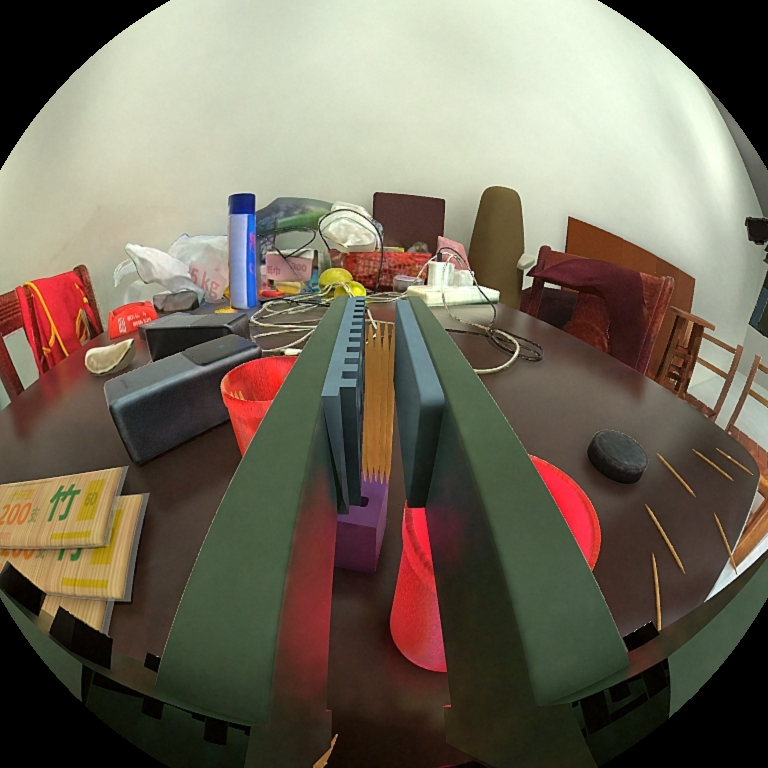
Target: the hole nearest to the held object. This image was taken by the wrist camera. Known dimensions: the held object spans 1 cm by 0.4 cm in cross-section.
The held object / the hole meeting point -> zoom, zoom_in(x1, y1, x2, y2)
zoom_in(290, 410, 450, 570)
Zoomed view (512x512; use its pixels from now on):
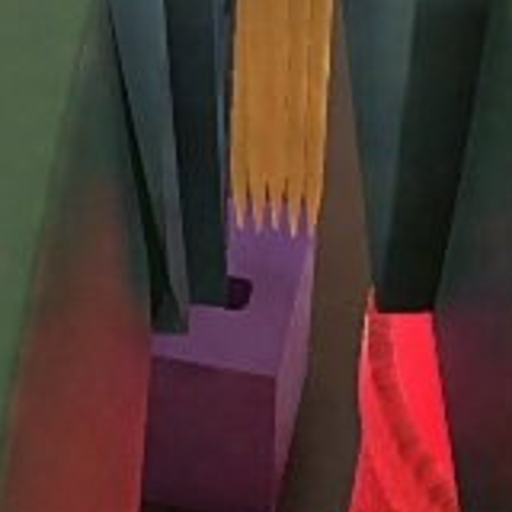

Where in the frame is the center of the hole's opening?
(204, 288)

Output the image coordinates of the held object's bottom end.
(276, 229)

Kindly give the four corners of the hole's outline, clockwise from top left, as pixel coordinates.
(165, 264), (255, 280), (245, 312), (153, 295)

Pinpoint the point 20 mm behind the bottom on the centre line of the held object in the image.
(278, 103)

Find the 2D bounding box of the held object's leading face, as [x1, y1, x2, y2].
[238, 217, 314, 240]

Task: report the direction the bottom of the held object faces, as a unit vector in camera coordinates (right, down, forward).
[-0.02, 0.86, 0.52]

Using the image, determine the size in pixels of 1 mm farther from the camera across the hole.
6.1

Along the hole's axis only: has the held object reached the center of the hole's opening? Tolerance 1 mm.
no

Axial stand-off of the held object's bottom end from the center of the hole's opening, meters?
0.0097 m

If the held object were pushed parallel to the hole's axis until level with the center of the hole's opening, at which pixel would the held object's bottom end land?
(275, 283)

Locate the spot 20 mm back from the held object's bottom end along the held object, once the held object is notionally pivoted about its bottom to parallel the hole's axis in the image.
(281, 94)

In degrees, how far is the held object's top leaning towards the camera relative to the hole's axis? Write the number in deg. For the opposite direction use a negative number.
4

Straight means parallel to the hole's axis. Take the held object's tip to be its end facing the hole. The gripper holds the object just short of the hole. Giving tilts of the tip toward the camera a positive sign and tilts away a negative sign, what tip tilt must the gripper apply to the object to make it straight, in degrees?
+4°

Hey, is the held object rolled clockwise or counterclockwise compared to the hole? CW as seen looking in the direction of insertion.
counterclockwise

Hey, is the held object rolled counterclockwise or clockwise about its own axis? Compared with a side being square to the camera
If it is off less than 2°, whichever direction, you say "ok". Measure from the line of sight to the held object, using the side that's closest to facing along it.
clockwise
